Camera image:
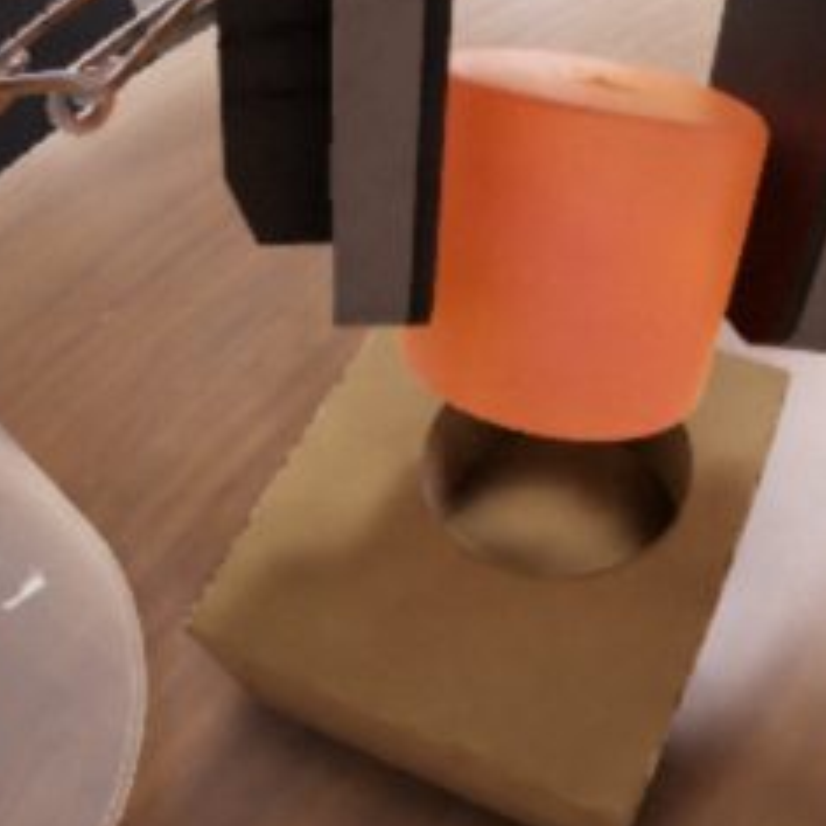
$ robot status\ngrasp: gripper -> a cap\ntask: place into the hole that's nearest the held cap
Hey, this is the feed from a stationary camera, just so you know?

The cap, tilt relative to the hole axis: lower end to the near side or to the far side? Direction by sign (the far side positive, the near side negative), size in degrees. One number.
-18
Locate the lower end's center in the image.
(552, 352)
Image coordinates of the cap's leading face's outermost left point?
(399, 335)
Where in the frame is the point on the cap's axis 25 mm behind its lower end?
(597, 76)
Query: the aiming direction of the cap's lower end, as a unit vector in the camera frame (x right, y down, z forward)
[-0.06, 0.67, 0.74]
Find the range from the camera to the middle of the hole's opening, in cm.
8.7 cm
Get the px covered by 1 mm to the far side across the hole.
7.9
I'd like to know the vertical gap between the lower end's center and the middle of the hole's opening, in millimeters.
15.1 mm
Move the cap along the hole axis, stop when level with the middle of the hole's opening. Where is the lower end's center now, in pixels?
(558, 451)
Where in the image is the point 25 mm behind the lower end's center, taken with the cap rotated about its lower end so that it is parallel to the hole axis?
(532, 110)
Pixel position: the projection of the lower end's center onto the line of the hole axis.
(550, 355)
